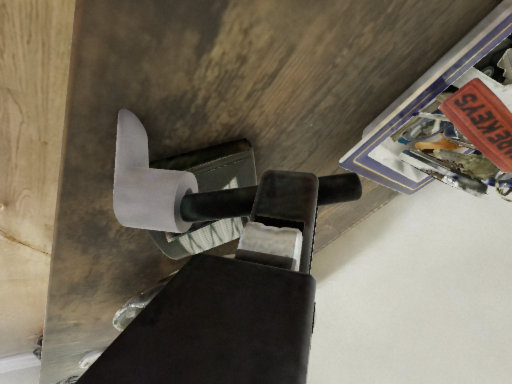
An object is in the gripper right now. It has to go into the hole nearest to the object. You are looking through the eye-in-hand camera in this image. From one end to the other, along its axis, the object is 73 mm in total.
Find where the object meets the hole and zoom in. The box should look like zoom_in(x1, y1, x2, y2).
zoom_in(130, 140, 270, 280)
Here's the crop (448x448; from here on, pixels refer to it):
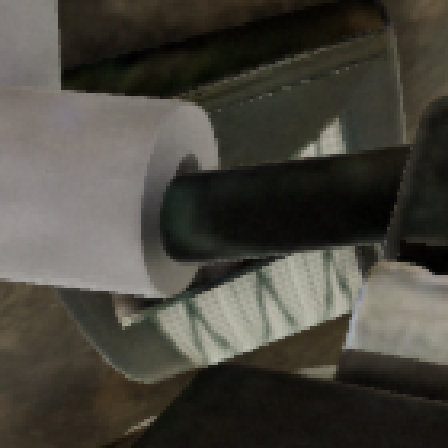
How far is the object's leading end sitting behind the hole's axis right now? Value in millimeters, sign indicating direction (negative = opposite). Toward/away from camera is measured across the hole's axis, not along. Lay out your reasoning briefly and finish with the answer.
Leading end at (170, 220), hole at (184, 199)
Gap along the axis ≈ 1.9 mm
Pushed straight in, it lands at (157, 219)
Its miss has a component of 24.5 px toward the viewer
Scale that way ≈ 2.86 px/mm
Offset = 24.5 / 2.86 = 8.6 mm
So: -8.6
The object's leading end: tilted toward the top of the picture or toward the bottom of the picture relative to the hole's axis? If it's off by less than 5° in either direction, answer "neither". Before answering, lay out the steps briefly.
Leading end at (170, 220)
30 mm back along its center line: (389, 192)
If it were straight, that would be at (391, 244)
The difference has a component of 51.2 px toward the top of the picture
At about 7.77 px/mm, that's 51.2 / 7.77 = 6.6 mm
Its tail end leans asin(6.6 / 30) = 13° that way, so its leading end points toward the bottom of the picture
So: Down
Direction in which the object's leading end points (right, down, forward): [-0.98, 0.13, 0.15]
